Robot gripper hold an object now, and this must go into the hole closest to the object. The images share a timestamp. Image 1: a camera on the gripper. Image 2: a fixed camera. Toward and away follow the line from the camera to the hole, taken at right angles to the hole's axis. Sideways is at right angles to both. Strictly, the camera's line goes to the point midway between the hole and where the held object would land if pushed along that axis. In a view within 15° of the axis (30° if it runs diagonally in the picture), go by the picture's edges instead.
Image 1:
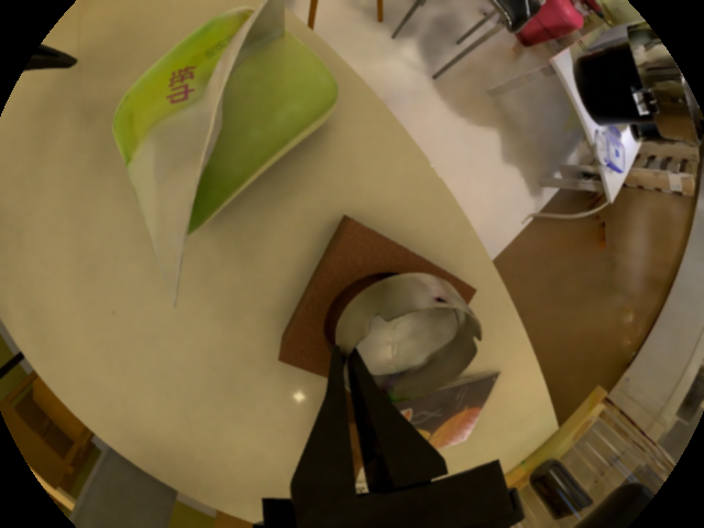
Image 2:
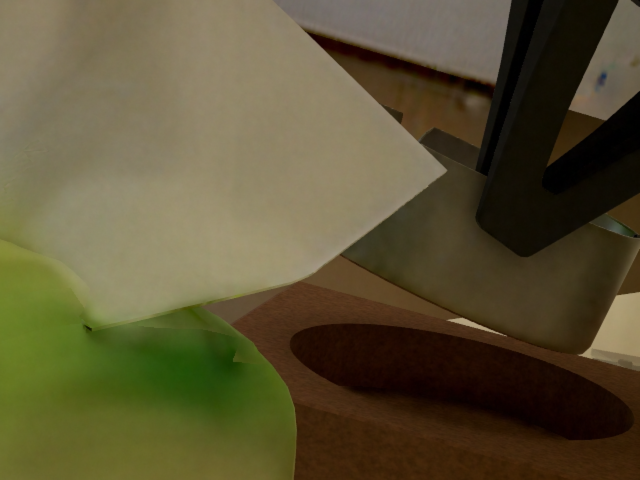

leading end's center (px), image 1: [400, 327]
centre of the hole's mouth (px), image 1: [382, 327]
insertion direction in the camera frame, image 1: [-0.15, -0.27, 0.95]
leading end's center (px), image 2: [427, 278]
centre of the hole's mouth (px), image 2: [461, 378]
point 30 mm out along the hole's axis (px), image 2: [490, 255]
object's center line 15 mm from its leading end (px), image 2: [455, 220]
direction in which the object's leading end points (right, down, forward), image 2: [-0.43, 0.89, 0.13]
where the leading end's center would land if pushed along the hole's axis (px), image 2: [408, 364]
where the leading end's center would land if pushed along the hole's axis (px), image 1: [391, 312]
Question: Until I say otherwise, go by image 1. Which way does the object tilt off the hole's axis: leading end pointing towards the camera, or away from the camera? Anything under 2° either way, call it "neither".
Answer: towards
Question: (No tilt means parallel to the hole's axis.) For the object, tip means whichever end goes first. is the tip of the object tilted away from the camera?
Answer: no
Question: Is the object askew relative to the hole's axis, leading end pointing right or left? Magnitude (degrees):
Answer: 7° right
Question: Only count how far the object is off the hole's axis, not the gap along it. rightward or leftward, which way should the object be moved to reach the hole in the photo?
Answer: leftward
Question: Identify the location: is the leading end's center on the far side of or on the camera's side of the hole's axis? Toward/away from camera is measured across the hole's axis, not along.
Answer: camera's side
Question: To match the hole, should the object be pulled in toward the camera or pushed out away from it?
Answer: Pushed out
